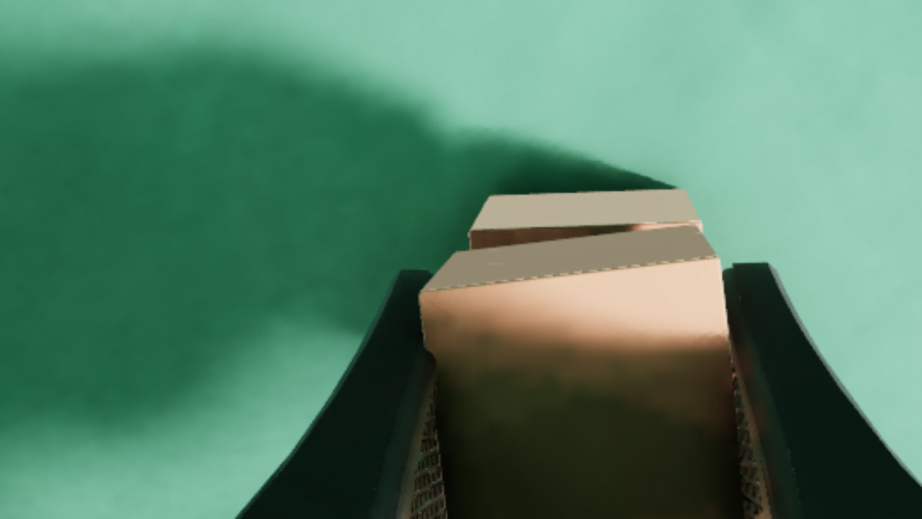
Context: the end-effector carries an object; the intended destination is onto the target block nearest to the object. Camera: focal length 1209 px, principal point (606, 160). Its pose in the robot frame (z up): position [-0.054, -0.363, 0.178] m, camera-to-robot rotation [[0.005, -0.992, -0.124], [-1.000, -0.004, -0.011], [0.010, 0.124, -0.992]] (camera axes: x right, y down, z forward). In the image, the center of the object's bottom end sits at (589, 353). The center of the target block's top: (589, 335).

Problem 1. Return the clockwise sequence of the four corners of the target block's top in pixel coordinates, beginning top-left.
(467, 228), (703, 220), (709, 439), (478, 448)
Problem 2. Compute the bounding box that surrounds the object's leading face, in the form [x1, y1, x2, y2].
[453, 223, 723, 482]
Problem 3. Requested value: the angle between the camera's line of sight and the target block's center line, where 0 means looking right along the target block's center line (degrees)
15
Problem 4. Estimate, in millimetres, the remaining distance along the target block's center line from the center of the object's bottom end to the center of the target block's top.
8.5 mm
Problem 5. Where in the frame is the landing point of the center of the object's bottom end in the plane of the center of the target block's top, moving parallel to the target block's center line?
(589, 335)
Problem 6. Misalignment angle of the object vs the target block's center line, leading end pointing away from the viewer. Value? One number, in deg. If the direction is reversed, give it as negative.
4
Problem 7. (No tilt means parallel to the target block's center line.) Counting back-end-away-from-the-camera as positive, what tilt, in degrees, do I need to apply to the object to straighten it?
4 degrees
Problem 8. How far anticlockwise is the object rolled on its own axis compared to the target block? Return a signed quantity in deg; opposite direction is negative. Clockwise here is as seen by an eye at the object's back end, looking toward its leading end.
5
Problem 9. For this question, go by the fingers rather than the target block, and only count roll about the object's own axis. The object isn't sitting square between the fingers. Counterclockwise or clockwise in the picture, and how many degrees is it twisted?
Counterclockwise, 5°
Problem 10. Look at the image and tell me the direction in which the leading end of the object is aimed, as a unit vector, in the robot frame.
[-0.06, -0.01, -1.00]
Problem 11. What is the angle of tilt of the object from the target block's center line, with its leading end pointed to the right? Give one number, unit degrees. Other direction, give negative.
0
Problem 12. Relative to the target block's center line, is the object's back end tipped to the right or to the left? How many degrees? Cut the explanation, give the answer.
0°
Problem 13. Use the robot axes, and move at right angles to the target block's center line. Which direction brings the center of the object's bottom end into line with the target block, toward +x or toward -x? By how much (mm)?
0.0 mm
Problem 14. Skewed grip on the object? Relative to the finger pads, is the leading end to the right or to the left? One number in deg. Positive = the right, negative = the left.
0
